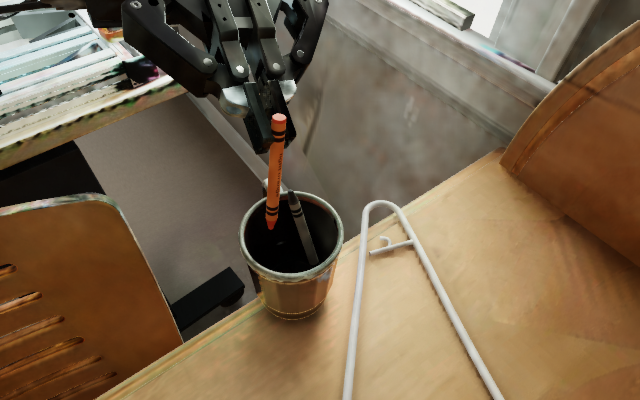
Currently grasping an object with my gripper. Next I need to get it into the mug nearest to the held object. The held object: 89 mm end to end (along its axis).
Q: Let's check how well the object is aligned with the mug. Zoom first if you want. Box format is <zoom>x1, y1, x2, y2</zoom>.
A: <zoom>90, 130, 330, 370</zoom>
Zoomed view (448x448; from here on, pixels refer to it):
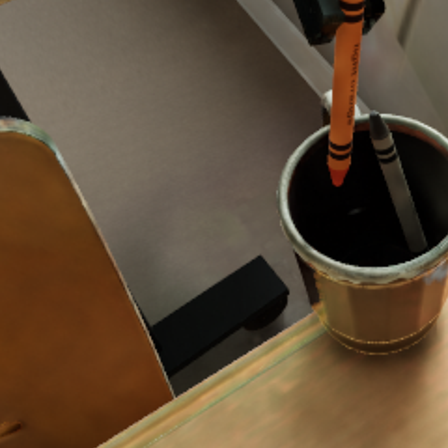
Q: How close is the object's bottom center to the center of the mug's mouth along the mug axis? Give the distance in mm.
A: 1.0 mm
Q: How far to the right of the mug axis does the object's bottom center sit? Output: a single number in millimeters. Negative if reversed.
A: -14.1
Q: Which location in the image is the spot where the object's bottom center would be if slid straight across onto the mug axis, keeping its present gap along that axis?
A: (375, 185)
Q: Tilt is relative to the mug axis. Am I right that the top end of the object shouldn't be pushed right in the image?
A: Yes
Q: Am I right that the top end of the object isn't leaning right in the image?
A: No
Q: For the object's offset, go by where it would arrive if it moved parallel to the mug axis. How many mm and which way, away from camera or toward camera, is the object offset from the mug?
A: 2.3 mm away from the camera.
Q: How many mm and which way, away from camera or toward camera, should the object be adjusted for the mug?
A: 2.3 mm toward the camera.
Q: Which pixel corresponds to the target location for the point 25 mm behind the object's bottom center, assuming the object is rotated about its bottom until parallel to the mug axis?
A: (333, 142)
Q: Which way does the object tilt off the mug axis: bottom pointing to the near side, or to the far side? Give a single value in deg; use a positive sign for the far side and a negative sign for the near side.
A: -8
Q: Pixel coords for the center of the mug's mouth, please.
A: (375, 187)
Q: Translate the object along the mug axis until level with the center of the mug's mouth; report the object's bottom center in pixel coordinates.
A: (337, 185)
